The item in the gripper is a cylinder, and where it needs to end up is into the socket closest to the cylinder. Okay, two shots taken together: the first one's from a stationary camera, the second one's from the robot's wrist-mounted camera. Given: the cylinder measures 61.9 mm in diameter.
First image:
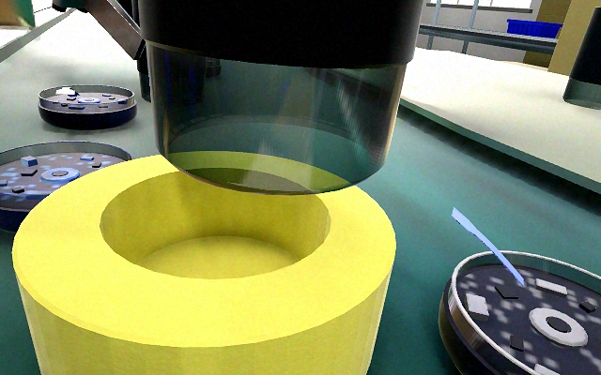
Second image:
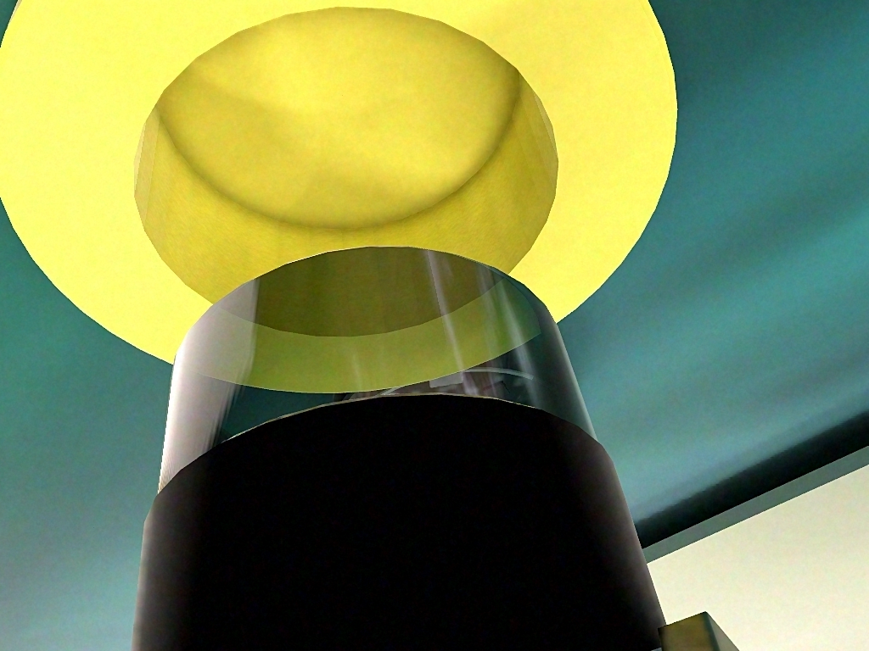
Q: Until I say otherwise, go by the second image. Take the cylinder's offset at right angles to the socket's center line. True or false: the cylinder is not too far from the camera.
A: False
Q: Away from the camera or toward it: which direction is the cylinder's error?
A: Away from the camera.
